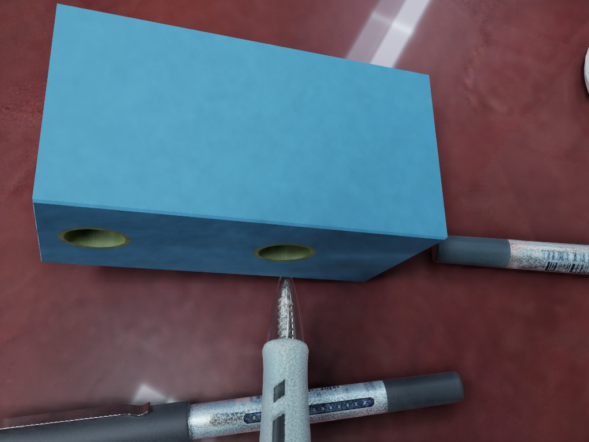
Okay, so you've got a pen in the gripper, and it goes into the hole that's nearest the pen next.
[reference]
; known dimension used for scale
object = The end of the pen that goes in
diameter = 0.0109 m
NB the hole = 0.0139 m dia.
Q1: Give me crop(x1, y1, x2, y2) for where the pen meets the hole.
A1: crop(170, 180, 410, 420)
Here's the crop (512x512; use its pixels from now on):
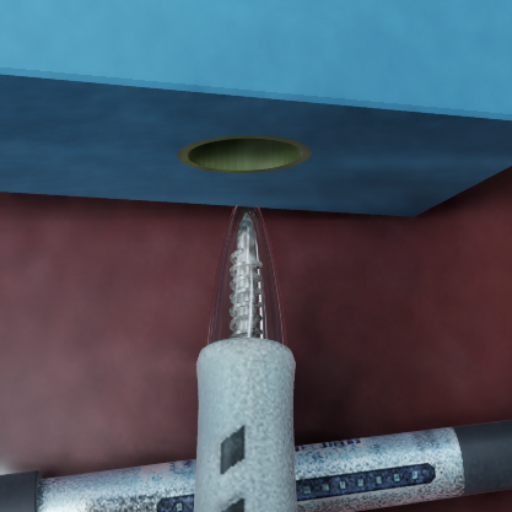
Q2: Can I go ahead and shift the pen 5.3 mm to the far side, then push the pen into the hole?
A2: Not yet. Tilt the pen's rear end 9.6° to the far side, pivoting on its leading end. Then make that move, and push it straight in.
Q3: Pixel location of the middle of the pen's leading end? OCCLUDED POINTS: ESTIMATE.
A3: [246, 206]
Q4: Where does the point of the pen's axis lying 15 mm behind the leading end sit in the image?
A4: [246, 331]
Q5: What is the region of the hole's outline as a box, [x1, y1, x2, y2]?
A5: [187, 138, 301, 170]
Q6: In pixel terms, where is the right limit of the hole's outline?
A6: [301, 153]
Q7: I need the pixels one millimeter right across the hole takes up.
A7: 8.2
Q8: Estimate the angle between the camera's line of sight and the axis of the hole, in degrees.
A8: 73.7
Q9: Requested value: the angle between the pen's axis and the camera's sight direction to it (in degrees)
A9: 66.4
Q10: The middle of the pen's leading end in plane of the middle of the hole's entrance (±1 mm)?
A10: No
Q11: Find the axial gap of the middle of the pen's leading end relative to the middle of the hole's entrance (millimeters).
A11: 7.7
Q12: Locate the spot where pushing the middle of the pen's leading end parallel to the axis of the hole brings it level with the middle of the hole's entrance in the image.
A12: [245, 142]
